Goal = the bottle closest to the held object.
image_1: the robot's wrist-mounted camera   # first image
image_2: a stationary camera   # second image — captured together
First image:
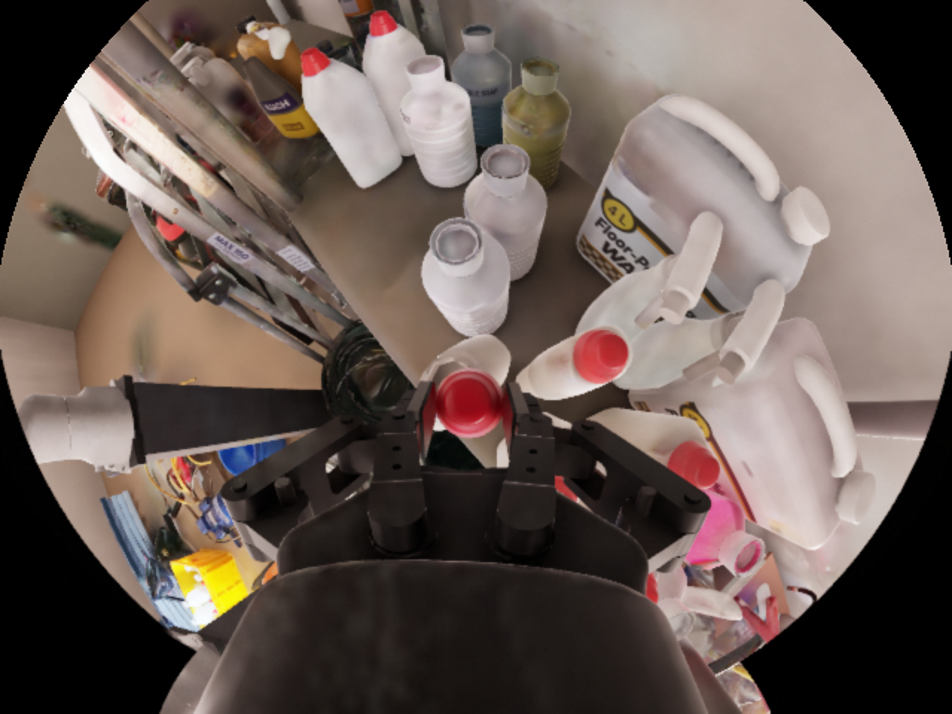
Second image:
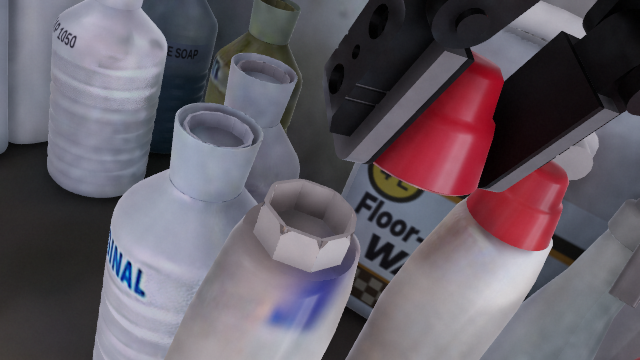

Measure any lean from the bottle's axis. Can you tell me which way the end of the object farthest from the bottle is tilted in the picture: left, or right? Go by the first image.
Right
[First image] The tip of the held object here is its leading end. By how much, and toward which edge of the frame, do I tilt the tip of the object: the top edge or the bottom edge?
3° toward the top edge
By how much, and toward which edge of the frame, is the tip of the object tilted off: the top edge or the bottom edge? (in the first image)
3° toward the bottom edge
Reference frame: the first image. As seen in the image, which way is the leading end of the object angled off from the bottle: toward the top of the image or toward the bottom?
bottom
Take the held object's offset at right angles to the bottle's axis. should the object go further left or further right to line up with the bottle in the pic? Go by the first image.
further left
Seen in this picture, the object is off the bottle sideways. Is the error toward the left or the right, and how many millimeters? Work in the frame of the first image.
Toward the right, 14.5 mm
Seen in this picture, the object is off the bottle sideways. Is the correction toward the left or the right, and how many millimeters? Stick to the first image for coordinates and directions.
Toward the left, 14.5 mm
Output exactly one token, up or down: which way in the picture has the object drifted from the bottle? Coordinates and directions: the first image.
down
